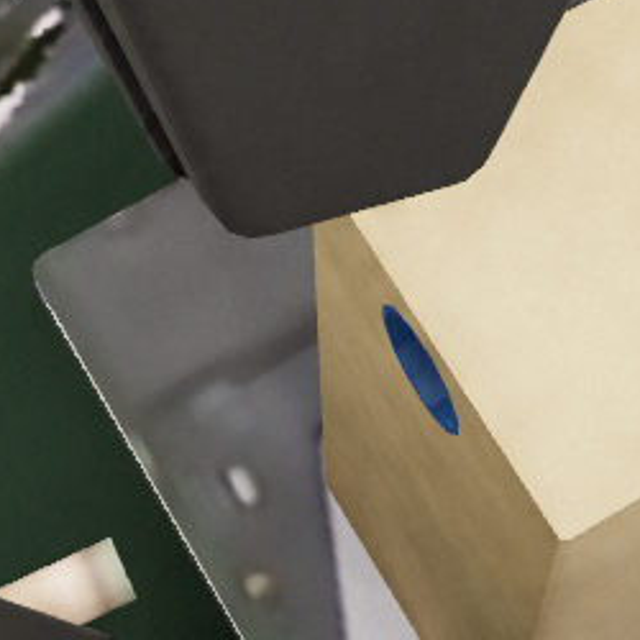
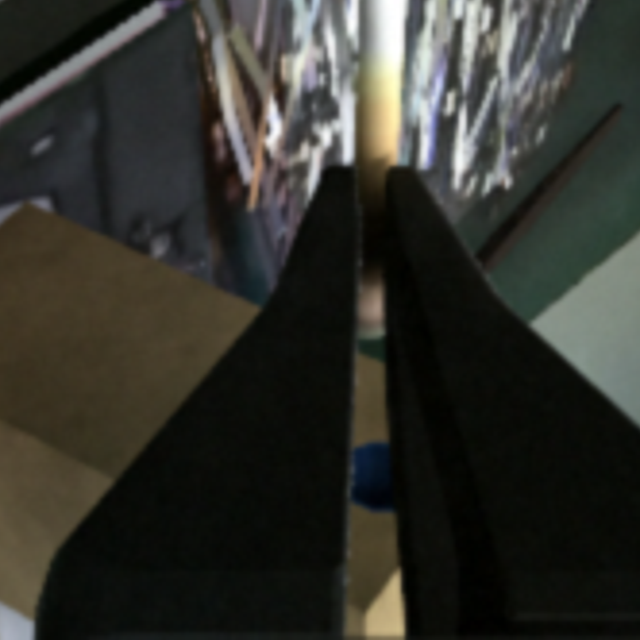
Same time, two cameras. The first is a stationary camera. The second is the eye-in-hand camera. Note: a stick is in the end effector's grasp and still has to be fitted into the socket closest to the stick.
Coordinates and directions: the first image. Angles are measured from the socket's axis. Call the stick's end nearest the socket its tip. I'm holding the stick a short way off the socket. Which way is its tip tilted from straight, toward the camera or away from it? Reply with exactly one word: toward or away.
toward
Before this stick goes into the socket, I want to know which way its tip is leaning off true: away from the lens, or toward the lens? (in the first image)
Toward the lens
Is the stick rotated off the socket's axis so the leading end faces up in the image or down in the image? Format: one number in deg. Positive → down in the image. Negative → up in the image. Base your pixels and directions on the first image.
+4
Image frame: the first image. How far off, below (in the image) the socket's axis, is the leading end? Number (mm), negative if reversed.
+2
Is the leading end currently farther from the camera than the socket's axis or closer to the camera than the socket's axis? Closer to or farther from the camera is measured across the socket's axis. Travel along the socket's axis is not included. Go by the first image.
Farther
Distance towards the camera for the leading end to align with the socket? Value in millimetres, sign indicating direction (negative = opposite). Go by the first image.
+2
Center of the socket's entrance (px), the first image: (419, 369)
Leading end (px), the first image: (123, 567)
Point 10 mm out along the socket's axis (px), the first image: (304, 434)
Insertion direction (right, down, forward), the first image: [0.86, -0.45, 0.26]
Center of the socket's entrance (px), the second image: (382, 476)
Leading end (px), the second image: (367, 325)
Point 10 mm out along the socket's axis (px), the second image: (385, 420)
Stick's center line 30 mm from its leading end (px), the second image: (377, 99)
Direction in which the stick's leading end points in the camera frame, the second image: [-0.02, 0.86, 0.52]
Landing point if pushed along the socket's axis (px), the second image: (362, 476)
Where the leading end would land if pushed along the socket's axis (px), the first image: (429, 395)
